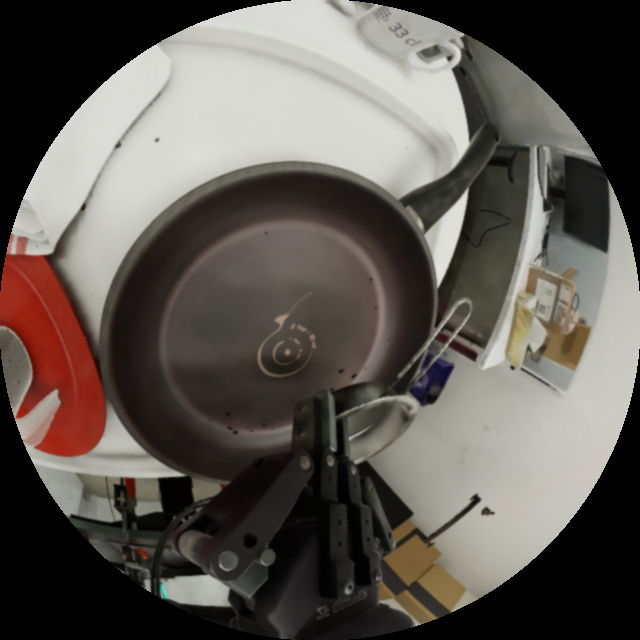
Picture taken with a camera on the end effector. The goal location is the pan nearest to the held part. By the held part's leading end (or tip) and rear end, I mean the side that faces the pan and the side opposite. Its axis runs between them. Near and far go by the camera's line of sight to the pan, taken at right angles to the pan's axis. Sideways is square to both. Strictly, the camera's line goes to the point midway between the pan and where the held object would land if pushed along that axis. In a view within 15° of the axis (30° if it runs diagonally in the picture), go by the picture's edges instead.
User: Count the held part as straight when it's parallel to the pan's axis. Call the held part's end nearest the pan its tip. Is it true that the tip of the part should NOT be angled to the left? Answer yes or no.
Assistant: no
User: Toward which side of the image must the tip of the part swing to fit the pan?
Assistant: Left
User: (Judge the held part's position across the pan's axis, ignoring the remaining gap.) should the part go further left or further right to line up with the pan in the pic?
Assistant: further left
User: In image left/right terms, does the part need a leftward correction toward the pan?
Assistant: Yes
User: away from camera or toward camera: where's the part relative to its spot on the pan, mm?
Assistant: away from camera, 22.5 mm
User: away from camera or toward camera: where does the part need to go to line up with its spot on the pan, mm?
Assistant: toward camera, 22.5 mm
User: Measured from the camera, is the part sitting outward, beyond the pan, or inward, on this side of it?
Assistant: Outward
